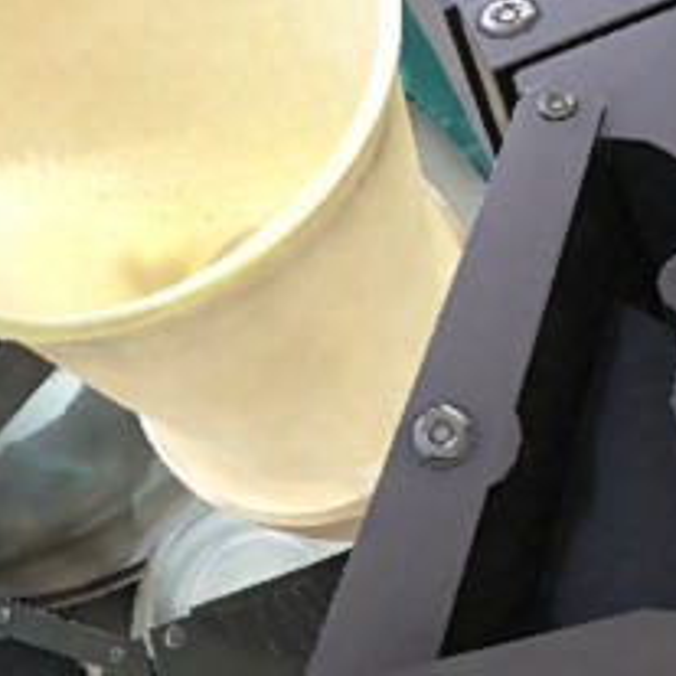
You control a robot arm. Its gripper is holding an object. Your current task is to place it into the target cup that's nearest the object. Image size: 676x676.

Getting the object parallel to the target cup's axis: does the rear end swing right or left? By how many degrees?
left, 1.9°
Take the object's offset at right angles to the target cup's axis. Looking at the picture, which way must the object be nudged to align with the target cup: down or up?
Up
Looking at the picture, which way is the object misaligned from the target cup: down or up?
Down
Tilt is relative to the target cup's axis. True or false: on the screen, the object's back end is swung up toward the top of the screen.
True
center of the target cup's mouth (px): (294, 314)
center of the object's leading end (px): (311, 340)
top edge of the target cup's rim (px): (290, 145)
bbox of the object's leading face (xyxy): [183, 215, 446, 485]
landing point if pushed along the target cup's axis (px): (339, 363)
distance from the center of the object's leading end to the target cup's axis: 14 mm
